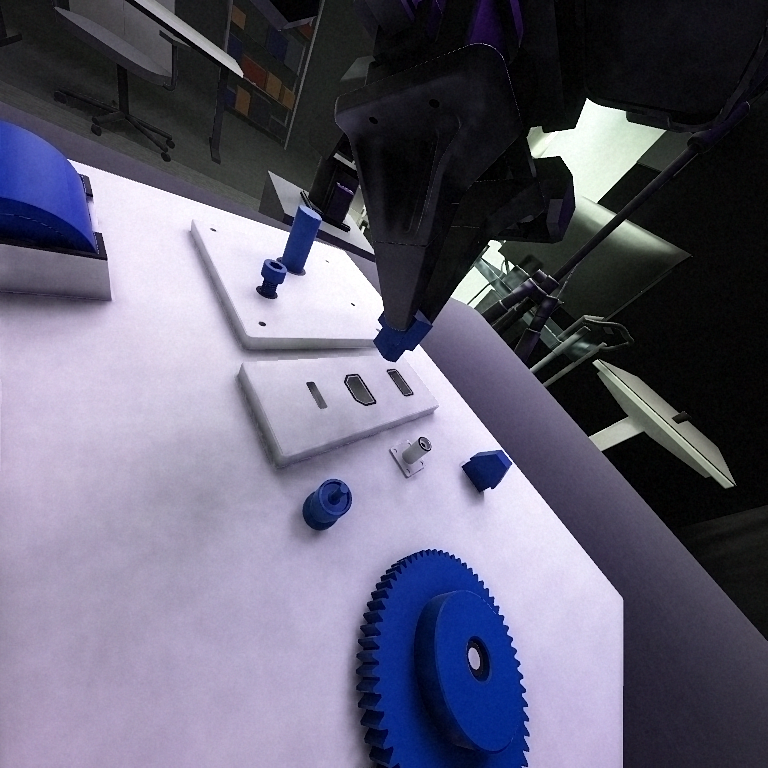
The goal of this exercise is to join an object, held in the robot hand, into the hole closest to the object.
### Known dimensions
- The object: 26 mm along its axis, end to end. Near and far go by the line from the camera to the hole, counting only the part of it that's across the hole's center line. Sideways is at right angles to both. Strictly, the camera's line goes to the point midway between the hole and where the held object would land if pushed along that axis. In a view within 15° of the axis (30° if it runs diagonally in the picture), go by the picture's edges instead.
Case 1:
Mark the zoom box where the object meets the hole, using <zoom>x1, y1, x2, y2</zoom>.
<zoom>320, 310, 440, 430</zoom>
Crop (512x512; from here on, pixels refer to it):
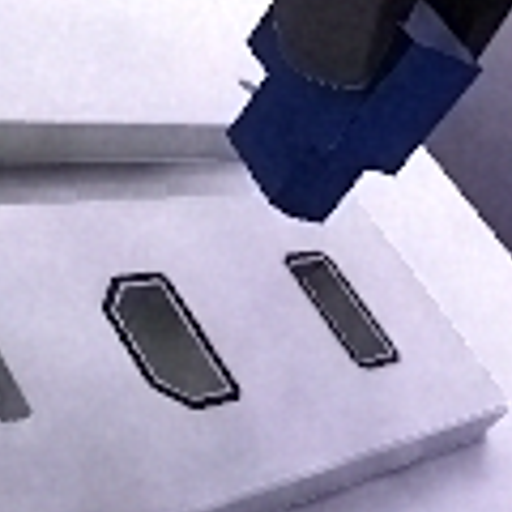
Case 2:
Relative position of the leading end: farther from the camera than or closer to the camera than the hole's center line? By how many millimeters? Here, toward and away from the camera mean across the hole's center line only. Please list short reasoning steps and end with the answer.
Leading end at (270, 173), hole at (165, 339)
Gap along the axis ≈ 27.0 mm
Pushed straight in, it lands at (167, 312)
Its miss has a component of 22.1 px farther from the camera
Scale that way ≈ 4.72 px/mm
Offset = 22.1 / 4.72 = 4.7 mm
Final answer: Farther, 4.7 mm
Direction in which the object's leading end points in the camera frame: [-0.55, 0.67, 0.49]
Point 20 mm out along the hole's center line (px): (241, 238)
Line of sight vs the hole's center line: 50°
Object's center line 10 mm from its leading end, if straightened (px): (314, 112)
